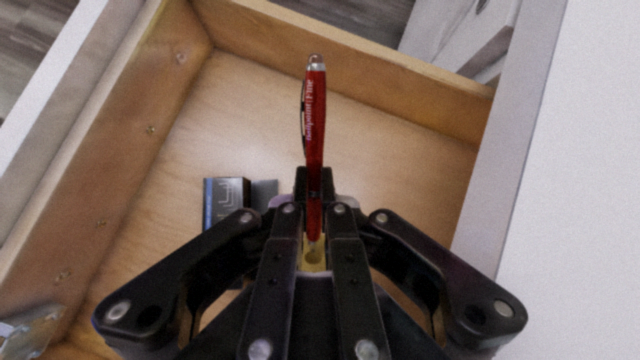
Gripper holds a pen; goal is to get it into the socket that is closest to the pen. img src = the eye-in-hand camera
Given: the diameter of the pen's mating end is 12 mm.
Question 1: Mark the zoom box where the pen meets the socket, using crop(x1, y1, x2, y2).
crop(250, 210, 350, 310)
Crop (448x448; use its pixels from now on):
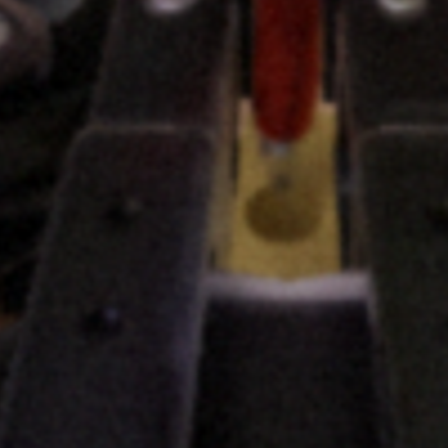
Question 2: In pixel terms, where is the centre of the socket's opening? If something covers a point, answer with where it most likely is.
[284, 212]
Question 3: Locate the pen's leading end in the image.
[283, 192]
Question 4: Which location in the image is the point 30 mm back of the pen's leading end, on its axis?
[285, 48]
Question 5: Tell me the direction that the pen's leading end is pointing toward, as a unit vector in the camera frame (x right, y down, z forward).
[-0.02, 0.90, 0.43]
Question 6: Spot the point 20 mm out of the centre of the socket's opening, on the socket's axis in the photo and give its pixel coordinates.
[286, 120]
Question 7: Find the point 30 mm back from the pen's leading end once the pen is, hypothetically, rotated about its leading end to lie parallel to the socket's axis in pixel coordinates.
[287, 50]
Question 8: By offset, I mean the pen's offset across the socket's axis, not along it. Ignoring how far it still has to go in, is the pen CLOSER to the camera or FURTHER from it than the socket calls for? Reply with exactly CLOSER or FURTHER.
FURTHER
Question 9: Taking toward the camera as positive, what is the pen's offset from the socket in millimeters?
-3.4 mm
